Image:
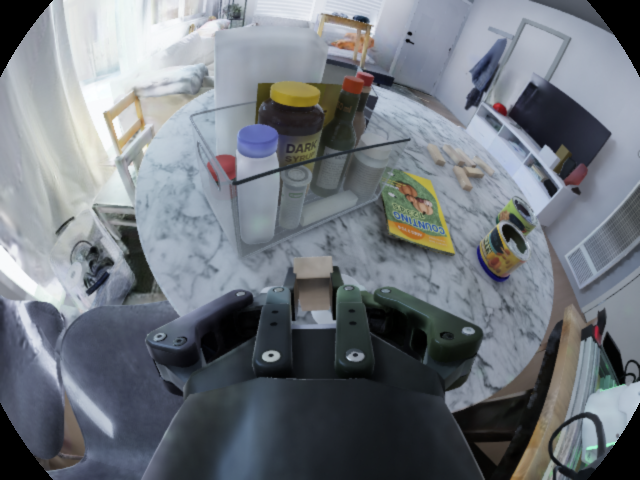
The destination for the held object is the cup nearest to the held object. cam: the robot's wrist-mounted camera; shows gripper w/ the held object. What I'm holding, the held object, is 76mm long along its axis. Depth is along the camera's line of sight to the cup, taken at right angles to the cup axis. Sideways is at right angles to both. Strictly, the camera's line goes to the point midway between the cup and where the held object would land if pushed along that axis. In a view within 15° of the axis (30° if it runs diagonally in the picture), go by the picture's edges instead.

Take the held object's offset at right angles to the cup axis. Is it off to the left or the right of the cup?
left

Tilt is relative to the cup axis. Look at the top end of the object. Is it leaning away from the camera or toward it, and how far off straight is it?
Toward the camera, 9.9 degrees

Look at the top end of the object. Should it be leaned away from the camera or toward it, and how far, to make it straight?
Away from the camera, 9.9 degrees

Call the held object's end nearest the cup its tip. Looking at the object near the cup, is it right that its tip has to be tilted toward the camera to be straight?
Yes

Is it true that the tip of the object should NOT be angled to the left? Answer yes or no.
no

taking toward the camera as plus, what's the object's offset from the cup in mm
+25.0 mm
